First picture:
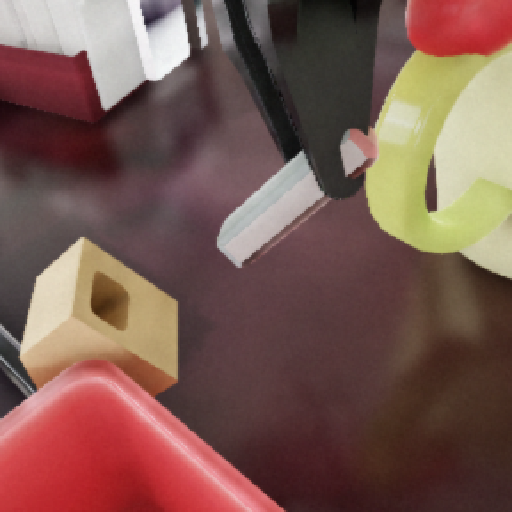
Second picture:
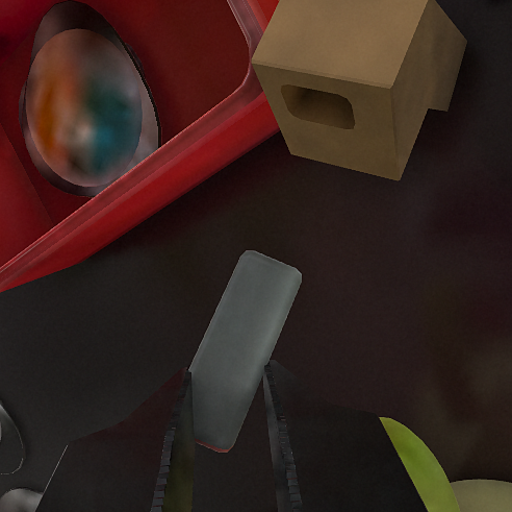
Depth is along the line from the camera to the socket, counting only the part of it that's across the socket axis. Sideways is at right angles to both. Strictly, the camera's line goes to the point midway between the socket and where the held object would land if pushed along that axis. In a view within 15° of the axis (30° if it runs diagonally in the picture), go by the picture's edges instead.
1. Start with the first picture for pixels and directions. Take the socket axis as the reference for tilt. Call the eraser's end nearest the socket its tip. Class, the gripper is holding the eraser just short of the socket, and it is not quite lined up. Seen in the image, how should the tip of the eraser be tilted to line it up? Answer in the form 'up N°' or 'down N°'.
up 4°
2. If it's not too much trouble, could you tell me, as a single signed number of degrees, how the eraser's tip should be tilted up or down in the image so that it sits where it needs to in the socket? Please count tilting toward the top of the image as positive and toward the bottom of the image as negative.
+4°
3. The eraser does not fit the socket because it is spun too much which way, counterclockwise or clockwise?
clockwise
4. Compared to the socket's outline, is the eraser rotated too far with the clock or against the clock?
with
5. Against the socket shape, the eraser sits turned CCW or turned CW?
CW
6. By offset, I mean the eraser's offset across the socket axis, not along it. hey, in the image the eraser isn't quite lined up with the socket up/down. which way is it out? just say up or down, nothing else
down
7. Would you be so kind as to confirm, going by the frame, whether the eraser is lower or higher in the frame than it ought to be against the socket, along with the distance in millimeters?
Lower, 6.7 mm
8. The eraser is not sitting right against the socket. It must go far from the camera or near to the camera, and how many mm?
Near to the camera, by 5.5 mm.
